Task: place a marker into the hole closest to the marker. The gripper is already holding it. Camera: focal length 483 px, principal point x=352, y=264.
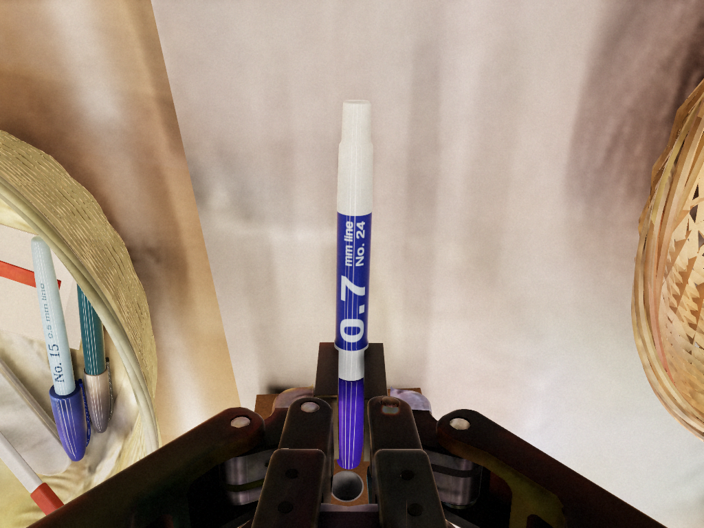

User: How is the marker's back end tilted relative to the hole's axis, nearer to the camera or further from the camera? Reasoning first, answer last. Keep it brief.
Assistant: If it were straight, the marker would be seen about 37° from end-on
It's seen about 43° from end-on
Its back end leans 43 - 37 = 6° further from the camera, so its leading end points nearer to the camera
Final answer: Further
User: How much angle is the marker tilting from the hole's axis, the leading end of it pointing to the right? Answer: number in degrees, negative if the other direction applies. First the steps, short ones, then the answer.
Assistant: Leading end at x=348, y=459
50 mm back along its center line: x=351, y=356
If it were straight, that would be at x=349, y=365
The difference has a component of 1.3 px to the right
At about 2.86 px/mm, that's 1.3 / 2.86 = 0.5 mm
Its back end leans asin(0.5 / 50) = 1° that way, so its leading end points to the left
Final answer: -1
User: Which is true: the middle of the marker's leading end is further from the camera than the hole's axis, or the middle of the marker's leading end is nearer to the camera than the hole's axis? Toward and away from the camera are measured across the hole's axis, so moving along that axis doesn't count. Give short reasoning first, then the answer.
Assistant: Leading end at x=348, y=459, hole at x=346, y=485
Gap along the axis ≈ 15.5 mm
Pushed straight in, it lands at x=348, y=484
Its miss has a component of 1.8 px further from the camera
Scale that way ≈ 2.18 px/mm
Offset = 1.8 / 2.18 = 0.8 mm
Final answer: Further
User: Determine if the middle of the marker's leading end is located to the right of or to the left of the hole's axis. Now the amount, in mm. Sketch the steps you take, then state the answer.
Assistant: Leading end at x=348, y=459, hole at x=346, y=485
Gap along the axis ≈ 15.5 mm
Pushed straight in, it lands at x=348, y=484
Its miss has a component of 1.9 px to the right
Scale that way ≈ 2.42 px/mm
Offset = 1.9 / 2.42 = 0.8 mm
Final answer: Right, 0.8 mm
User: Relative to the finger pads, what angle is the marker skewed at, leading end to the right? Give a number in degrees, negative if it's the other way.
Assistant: -1
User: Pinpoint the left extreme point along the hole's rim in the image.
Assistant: x=330, y=485
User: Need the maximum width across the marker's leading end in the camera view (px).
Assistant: 24 px
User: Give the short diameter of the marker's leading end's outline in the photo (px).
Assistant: 19 px
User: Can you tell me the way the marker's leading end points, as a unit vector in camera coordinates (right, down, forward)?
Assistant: [-0.02, 0.91, 0.42]
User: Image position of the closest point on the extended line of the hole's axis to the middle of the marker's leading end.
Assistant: x=346, y=461
